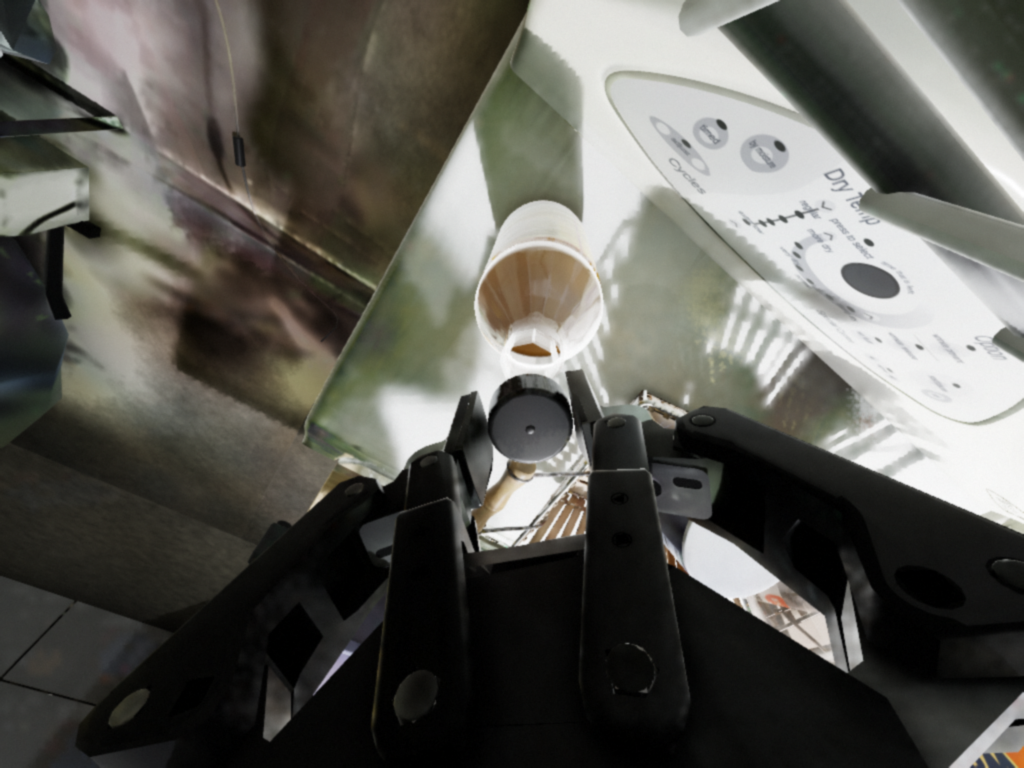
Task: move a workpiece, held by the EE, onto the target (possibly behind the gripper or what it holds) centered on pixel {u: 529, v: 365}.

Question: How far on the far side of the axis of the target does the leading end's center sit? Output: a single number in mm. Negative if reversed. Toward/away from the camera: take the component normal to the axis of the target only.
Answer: +2.4

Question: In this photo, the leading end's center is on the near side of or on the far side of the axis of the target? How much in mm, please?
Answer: 2.4 mm to the far side

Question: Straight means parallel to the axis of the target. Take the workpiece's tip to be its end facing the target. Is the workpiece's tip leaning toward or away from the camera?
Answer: It's leaning away from the camera.

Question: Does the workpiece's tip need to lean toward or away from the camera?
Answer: It needs to lean toward the camera.

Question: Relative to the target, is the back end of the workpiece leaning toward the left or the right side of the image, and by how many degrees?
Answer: Toward the right side, 3 degrees

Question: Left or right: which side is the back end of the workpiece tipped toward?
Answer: Right
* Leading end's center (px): (529, 411)
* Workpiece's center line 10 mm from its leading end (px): (529, 424)
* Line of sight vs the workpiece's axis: 28°
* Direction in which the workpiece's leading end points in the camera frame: [0.03, -0.42, 0.91]
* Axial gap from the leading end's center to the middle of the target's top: 26.7 mm
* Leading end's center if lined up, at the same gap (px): (524, 405)
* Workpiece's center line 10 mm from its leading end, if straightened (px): (527, 429)
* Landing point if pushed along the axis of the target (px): (532, 370)
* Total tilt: 11°
